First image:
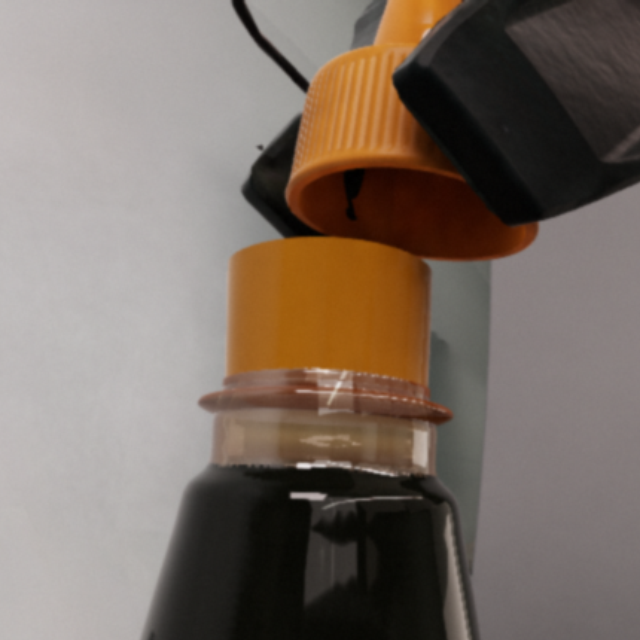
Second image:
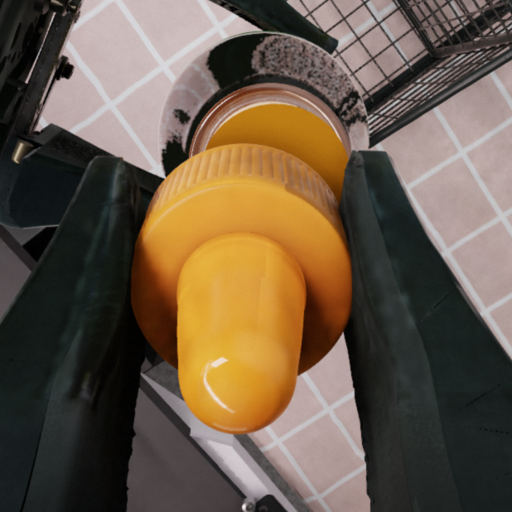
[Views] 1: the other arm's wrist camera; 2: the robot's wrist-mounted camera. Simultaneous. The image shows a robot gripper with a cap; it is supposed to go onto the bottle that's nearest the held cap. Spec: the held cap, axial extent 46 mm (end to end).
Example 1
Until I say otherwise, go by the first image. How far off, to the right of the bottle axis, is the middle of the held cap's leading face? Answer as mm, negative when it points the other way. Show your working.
Leading end at [411, 218], bottle at [329, 268]
Gap along the axis ≈ 8.2 mm
Pushed straight on, it lands at [410, 273]
Its miss has a component of 80.7 px to the right
Scale that way ≈ 8.09 px/mm
Offset = 80.7 / 8.09 = 10.0 mm
=> 10.0

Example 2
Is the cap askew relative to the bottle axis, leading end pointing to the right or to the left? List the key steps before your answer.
Leading end at [411, 218]
10 mm back along its center line: [418, 157]
If it were straight, that would be at [411, 155]
The difference has a component of 7.1 px to the right
At about 7.88 px/mm, that's 7.1 / 7.88 = 0.9 mm
Its tail end leans asin(0.9 / 10) = 5° that way, so its leading end points to the left
=> left

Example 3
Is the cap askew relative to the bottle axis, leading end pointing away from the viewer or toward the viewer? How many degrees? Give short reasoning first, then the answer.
Leading end at [411, 218]
10 mm back along its center line: [418, 157]
If it were straight, that would be at [411, 155]
The difference has a component of 1.2 px away from the viewer
At about 3.15 px/mm, that's 1.2 / 3.15 = 0.4 mm
Its tail end leans asin(0.4 / 10) = 2° that way, so its leading end points toward the viewer
=> toward, 2°

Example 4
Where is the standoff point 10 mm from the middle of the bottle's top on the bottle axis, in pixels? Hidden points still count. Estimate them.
[331, 201]

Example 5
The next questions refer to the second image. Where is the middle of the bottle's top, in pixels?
[274, 181]

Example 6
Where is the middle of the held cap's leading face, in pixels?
[243, 242]

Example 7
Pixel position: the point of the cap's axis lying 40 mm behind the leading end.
[235, 370]

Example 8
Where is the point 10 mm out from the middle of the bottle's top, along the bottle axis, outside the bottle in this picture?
[277, 190]

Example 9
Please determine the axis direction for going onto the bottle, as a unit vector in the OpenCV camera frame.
[0.01, -0.20, 0.98]

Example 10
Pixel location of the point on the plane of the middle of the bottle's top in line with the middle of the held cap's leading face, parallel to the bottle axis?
[244, 231]

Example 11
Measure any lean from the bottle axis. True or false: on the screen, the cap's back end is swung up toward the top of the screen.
False

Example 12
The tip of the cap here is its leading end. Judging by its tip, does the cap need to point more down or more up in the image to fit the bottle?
down
